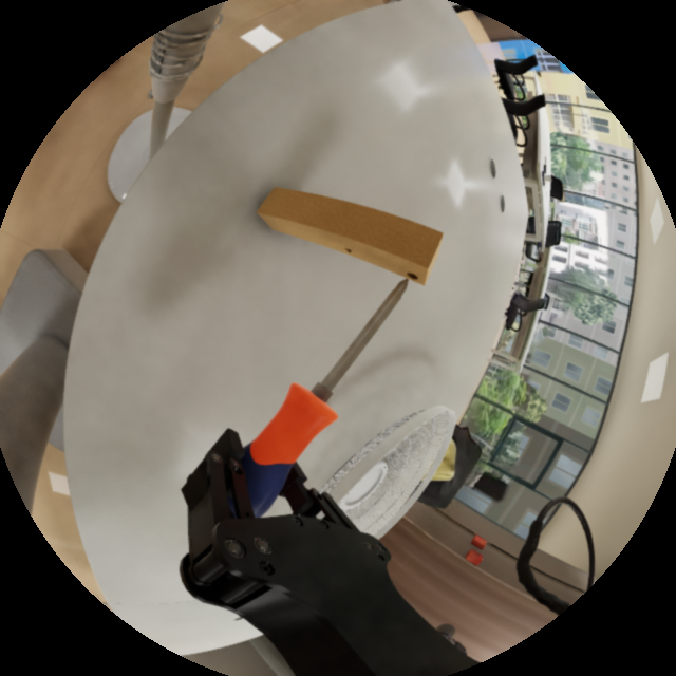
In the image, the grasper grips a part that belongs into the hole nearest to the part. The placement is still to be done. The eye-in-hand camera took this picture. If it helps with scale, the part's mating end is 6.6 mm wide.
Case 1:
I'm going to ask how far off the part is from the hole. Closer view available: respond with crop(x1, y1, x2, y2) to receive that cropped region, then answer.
crop(350, 240, 460, 350)
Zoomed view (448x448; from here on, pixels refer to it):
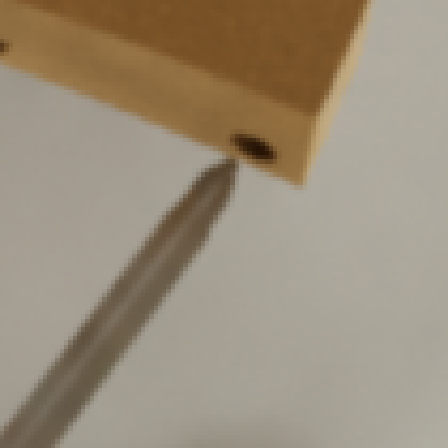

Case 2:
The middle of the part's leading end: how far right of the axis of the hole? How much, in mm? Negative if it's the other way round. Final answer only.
-1.7

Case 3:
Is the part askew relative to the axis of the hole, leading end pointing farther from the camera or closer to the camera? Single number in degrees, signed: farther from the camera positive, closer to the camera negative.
+11

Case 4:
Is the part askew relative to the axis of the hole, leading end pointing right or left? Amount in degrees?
9° right
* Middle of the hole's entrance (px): [253, 147]
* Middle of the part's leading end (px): [234, 162]
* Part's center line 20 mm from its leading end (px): [159, 264]
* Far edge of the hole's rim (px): [249, 156]
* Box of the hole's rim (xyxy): [230, 133, 276, 162]
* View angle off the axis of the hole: 68°
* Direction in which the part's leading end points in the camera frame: [0.61, -0.77, 0.18]
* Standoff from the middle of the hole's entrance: 4.1 mm
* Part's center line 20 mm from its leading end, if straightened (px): [174, 284]
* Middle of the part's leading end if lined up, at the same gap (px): [242, 171]
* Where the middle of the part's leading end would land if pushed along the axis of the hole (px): [245, 138]
